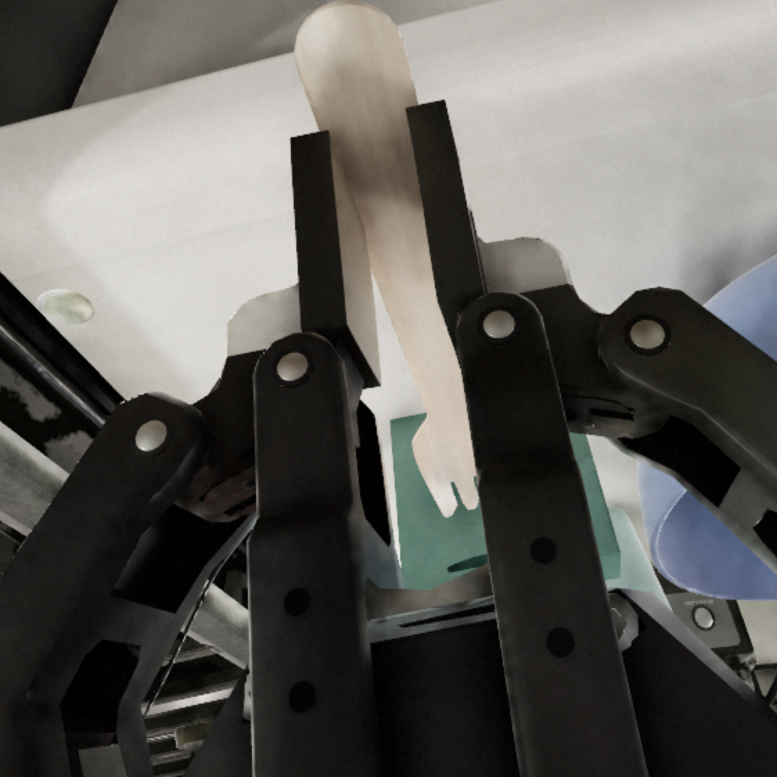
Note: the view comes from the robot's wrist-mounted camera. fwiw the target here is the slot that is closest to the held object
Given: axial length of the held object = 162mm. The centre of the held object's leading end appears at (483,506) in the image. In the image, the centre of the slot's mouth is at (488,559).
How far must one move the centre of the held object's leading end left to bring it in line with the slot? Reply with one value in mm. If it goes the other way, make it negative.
3.2
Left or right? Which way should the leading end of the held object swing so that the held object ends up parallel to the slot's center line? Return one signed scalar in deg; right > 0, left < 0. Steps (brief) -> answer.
Leading end at (483,506)
50 mm back along its center line: (458,420)
If it were straight, that would be at (457,420)
The difference has a component of 0.1 px right
At about 3.8 px/mm, that's 0.1 / 3.8 = 0.0 mm
Its rear end leans asin(0.0 / 50) = 0° that way
So: 0
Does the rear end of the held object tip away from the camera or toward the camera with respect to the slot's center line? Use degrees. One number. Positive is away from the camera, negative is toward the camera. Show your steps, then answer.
If it were straight, the held object would be seen about 27° from end-on
It's seen about 27° from end-on
Its rear end leans 27 - 27 = 0°
So: 0
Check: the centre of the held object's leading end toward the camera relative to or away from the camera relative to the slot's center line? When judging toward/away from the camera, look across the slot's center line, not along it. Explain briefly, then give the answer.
Leading end at (483,506), slot at (488,559)
Gap along the axis ≈ 16.3 mm
Pushed straight in, it lands at (489,528)
Its miss has a component of 28.4 px away from the camera
Scale that way ≈ 2.88 px/mm
Offset = 28.4 / 2.88 = 9.9 mm
So: Away
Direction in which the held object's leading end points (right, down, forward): [0.15, 0.64, 0.75]
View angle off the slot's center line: 24°
